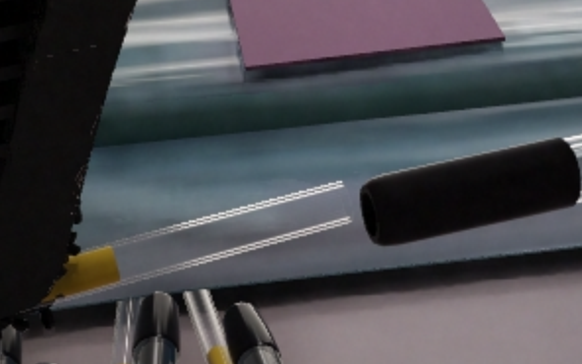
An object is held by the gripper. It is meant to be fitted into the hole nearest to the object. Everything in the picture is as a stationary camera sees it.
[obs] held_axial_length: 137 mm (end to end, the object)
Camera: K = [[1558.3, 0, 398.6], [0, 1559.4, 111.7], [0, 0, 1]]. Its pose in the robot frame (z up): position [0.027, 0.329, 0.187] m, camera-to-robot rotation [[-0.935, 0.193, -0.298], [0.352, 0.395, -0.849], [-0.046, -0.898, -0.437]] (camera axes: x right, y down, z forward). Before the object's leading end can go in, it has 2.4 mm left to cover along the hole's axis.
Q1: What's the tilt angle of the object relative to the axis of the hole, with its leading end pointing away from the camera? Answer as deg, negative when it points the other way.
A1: 0
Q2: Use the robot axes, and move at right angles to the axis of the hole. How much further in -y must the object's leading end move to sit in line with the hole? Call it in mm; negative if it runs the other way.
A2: -2.7
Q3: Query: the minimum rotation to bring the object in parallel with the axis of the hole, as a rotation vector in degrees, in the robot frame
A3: [0, 0, 0]
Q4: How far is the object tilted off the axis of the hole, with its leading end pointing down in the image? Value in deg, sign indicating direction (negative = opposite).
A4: 0
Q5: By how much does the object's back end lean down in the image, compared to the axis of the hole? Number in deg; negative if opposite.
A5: 0
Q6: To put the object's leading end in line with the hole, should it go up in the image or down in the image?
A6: Down
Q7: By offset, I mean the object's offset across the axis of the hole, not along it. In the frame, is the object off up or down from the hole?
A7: up
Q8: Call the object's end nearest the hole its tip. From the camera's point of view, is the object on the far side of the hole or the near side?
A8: The far side
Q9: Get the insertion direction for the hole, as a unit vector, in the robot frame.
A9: [-1.00, 0.00, 0.05]
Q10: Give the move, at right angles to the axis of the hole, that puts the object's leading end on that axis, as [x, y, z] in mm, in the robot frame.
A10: [-0.1, 2.7, -1.2]
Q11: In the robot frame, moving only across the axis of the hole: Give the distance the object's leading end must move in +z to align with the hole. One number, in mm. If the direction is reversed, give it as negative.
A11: -1.2
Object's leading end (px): (346, 201)
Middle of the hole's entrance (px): (370, 214)
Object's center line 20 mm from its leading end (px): (199, 241)
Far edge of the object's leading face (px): (341, 202)
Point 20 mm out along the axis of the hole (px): (223, 253)
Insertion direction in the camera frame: [0.93, -0.23, 0.28]
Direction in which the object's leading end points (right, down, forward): [0.93, -0.24, 0.27]
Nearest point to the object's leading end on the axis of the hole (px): (353, 218)
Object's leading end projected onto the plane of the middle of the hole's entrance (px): (362, 197)
